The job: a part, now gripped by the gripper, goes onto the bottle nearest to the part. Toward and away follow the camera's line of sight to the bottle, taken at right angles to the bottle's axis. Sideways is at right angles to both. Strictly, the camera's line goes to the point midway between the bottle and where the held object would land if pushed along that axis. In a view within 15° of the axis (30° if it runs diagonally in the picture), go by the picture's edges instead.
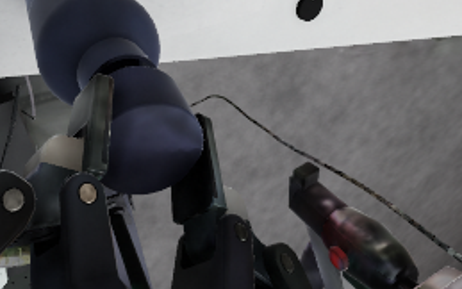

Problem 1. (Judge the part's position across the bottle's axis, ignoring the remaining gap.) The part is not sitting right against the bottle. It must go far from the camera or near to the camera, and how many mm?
Near to the camera, by 2 mm.
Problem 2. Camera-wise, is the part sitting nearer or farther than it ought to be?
farther
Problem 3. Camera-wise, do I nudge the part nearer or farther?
nearer
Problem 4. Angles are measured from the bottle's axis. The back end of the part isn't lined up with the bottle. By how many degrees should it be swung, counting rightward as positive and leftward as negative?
+9°
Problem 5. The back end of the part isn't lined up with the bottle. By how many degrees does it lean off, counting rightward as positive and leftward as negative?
-9°
